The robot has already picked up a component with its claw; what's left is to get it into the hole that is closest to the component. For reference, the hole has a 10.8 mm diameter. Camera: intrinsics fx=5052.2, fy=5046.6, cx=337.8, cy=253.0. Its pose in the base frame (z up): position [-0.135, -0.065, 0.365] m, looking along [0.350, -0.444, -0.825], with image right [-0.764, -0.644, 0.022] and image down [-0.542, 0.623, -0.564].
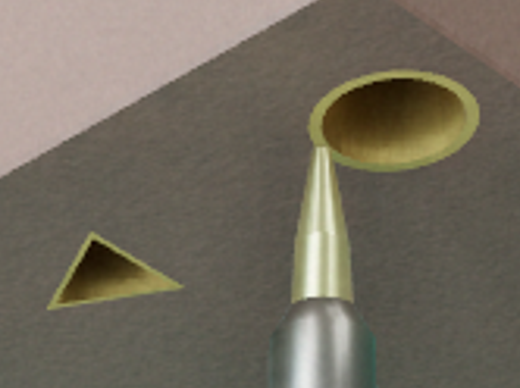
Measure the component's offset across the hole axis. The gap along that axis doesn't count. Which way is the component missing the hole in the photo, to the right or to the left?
It's missing it to the left.
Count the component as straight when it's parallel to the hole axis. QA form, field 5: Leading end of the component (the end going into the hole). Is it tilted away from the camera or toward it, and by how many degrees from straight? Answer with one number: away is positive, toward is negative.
-6°
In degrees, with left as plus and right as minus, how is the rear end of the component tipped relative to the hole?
+5°
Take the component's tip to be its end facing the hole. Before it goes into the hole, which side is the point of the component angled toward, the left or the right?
It's angled toward the right.
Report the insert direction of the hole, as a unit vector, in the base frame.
[0.70, -0.71, 0.00]
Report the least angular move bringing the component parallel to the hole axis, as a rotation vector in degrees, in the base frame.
[5, 5, 4]
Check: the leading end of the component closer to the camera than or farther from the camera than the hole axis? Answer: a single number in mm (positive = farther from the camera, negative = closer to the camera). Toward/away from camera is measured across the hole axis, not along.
-2.7
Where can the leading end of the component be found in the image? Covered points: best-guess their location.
[321, 145]
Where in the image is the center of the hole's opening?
[394, 121]
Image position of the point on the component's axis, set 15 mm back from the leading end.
[322, 327]
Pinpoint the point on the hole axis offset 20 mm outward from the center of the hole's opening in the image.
[418, 346]
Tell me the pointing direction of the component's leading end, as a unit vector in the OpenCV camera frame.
[-0.01, -0.88, 0.47]
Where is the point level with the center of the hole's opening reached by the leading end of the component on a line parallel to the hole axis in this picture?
[317, 108]
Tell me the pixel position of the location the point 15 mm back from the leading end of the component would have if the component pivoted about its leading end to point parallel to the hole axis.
[338, 315]
